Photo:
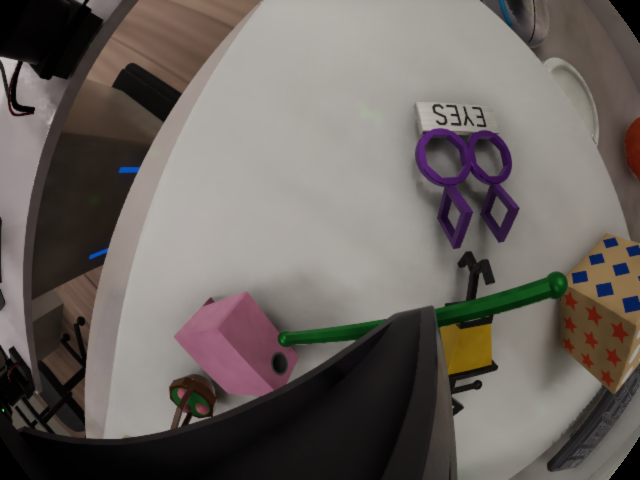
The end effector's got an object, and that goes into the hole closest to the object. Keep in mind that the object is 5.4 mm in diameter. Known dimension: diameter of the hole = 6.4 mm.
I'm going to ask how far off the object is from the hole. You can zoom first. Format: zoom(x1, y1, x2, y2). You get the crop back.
zoom(230, 270, 380, 420)
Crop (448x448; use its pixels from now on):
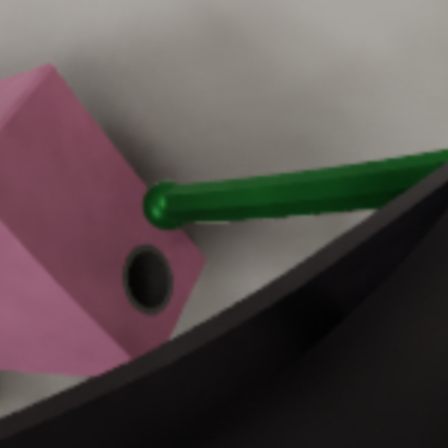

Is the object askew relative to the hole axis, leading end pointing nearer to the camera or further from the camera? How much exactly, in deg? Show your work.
Leading end at [150, 206]
30 mm back along its center line: [395, 183]
If it were straight, that would be at [408, 152]
The difference has a component of 15.8 px nearer to the camera
At about 4.79 px/mm, that's 15.8 / 4.79 = 3.3 mm
Its back end leans asin(3.3 / 30) = 6° that way, so its leading end points further from the camera
Answer: further, 6°

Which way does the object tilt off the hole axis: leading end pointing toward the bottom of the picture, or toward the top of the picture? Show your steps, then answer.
Leading end at [150, 206]
30 mm back along its center line: [395, 183]
If it were straight, that would be at [408, 152]
The difference has a component of 28.8 px toward the bottom of the picture
At about 11.64 px/mm, that's 28.8 / 11.64 = 2.5 mm
Its back end leans asin(2.5 / 30) = 5° that way, so its leading end points toward the top of the picture
Answer: up

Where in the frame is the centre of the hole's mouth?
[148, 279]

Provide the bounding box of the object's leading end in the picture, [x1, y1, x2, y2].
[133, 184, 167, 228]

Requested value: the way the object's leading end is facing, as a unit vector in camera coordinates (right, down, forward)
[-0.76, 0.30, 0.57]

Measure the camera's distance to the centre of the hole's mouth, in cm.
8.7 cm

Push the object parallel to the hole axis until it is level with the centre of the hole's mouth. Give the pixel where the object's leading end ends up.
[131, 210]
